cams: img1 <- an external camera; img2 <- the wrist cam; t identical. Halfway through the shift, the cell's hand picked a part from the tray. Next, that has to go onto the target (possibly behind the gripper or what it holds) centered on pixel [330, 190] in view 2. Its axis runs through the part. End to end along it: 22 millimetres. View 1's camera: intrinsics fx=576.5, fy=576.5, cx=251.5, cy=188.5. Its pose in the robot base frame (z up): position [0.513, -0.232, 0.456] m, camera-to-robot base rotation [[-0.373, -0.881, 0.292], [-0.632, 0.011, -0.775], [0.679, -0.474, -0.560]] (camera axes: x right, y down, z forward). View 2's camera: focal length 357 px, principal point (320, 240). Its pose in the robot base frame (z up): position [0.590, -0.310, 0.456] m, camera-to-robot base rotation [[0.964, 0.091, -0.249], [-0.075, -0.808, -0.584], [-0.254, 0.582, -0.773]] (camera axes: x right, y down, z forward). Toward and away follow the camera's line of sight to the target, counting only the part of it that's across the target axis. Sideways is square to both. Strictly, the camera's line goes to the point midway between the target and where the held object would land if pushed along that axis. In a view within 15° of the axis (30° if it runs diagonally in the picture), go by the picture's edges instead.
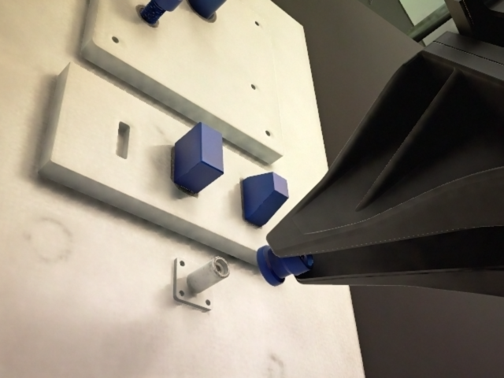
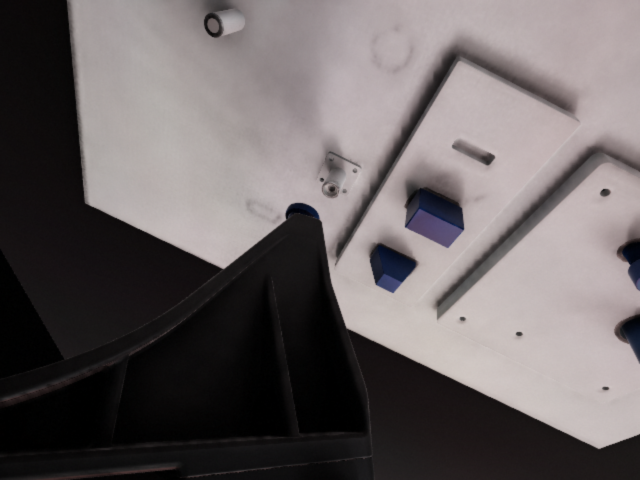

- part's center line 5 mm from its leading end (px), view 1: (279, 261)

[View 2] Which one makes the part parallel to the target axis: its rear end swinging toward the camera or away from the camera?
toward
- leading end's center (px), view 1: (266, 267)
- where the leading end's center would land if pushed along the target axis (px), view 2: (314, 194)

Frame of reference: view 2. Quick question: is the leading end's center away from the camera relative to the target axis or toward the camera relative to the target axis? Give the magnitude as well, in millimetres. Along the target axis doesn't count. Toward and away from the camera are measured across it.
away, 5.9 mm
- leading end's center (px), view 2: (303, 214)
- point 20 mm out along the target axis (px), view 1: (260, 243)

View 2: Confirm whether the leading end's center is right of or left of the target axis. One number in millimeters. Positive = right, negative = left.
-5.6

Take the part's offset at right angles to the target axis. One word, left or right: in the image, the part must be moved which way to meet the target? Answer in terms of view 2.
right
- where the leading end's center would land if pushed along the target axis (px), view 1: (234, 285)
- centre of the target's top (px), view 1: (221, 266)
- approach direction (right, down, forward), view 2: [0.25, -0.58, 0.77]
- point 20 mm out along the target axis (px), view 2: (318, 214)
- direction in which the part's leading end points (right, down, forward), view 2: [0.26, -0.77, 0.58]

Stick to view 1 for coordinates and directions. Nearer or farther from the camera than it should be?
farther

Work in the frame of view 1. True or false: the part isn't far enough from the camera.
False
